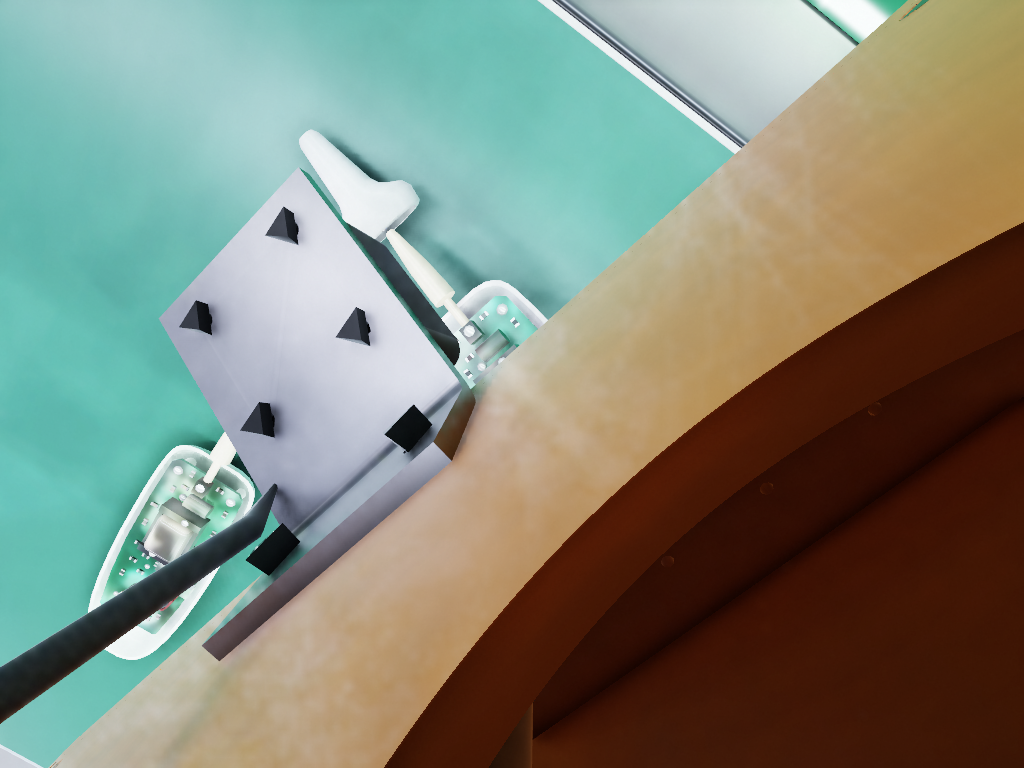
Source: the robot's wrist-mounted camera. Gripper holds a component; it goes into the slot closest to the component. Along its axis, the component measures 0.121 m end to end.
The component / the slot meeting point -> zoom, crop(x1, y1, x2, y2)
crop(310, 150, 490, 330)
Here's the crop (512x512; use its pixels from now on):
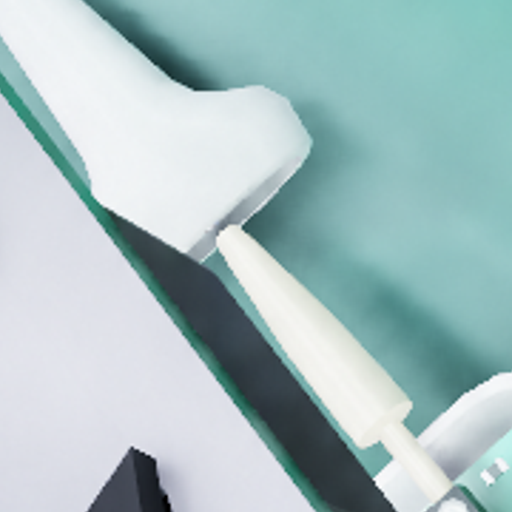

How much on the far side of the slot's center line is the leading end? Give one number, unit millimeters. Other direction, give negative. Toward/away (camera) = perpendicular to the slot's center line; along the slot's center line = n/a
-9.9

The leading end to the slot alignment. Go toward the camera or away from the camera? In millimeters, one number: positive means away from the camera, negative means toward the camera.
9.9

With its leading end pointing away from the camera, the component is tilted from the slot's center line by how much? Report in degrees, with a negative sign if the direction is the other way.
13

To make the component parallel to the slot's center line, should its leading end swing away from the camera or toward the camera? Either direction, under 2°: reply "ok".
Toward

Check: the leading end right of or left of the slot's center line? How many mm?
Left, 0.1 mm
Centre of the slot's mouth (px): (223, 228)
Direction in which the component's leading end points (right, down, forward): [-0.64, -0.77, 0.07]
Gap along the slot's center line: 2.4 mm
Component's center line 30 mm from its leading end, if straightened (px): (431, 469)
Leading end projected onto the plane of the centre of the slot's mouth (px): (209, 215)
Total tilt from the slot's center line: 13°
